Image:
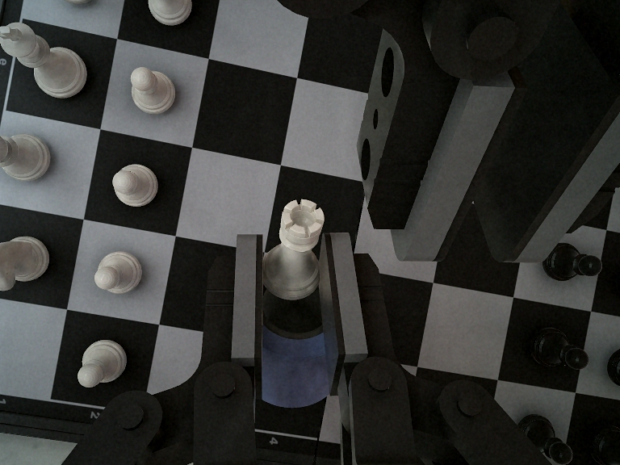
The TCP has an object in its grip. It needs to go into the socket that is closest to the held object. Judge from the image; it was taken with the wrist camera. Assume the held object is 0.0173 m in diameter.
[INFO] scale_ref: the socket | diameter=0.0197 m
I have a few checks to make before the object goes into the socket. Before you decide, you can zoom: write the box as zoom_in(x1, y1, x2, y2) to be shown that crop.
zoom_in(210, 170, 400, 360)
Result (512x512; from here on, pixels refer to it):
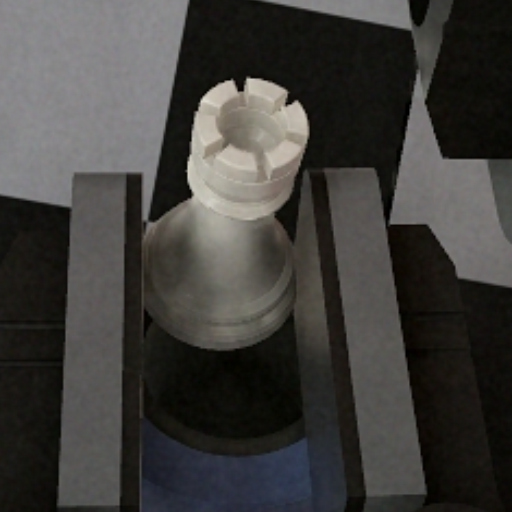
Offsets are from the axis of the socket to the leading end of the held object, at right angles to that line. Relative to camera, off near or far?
Far
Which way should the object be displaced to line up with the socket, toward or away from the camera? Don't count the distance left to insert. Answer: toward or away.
toward
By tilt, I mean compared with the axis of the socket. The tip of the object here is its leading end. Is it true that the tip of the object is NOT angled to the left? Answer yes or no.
no
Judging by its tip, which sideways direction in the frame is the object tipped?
Left
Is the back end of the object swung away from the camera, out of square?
No
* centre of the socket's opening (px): [234, 358]
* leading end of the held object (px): [216, 280]
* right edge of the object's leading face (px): [296, 290]
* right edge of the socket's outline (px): [327, 366]
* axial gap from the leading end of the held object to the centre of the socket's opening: 4.4 mm
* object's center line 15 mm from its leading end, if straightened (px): [223, 189]
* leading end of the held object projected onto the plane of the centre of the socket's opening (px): [214, 304]
